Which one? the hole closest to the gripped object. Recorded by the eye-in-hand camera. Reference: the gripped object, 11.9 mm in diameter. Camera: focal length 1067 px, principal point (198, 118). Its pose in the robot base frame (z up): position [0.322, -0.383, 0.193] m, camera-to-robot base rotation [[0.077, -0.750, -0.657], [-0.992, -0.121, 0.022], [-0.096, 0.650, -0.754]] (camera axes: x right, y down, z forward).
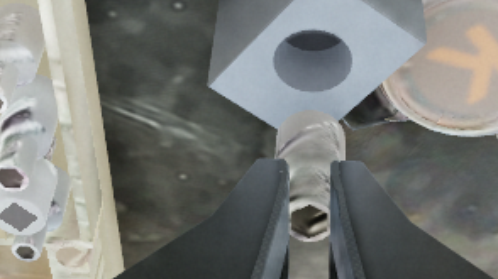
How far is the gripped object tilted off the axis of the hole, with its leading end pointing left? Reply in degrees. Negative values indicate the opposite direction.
0
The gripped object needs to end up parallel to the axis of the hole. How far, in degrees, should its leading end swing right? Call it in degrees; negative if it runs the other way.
0
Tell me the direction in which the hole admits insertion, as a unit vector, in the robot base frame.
[0.00, 0.00, -1.00]
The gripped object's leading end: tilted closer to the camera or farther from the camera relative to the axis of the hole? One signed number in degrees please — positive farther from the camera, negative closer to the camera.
+10
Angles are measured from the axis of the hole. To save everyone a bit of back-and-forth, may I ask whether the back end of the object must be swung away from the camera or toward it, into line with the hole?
Away
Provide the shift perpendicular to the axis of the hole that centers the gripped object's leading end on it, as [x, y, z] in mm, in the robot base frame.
[3.0, 0.4, 0.0]
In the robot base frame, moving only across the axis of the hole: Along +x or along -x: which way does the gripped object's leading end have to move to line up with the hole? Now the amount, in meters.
+x, 0.0030 m
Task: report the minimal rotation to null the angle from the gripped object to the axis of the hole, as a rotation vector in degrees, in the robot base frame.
[1, -10, 0]
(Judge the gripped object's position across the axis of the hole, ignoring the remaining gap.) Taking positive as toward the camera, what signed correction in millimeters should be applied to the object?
+3.0 mm
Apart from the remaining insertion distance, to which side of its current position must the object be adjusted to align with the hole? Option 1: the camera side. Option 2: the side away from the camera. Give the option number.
1
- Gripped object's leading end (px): (310, 137)
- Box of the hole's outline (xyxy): [272, 29, 352, 92]
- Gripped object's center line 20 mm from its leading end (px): (309, 203)
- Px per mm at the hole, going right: 5.4
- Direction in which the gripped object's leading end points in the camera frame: [0.10, -0.51, 0.85]
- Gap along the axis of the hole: 0.0182 m
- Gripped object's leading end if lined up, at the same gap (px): (311, 124)
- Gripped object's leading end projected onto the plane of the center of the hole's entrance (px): (312, 74)
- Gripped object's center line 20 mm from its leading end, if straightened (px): (308, 219)
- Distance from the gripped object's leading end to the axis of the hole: 0.0030 m
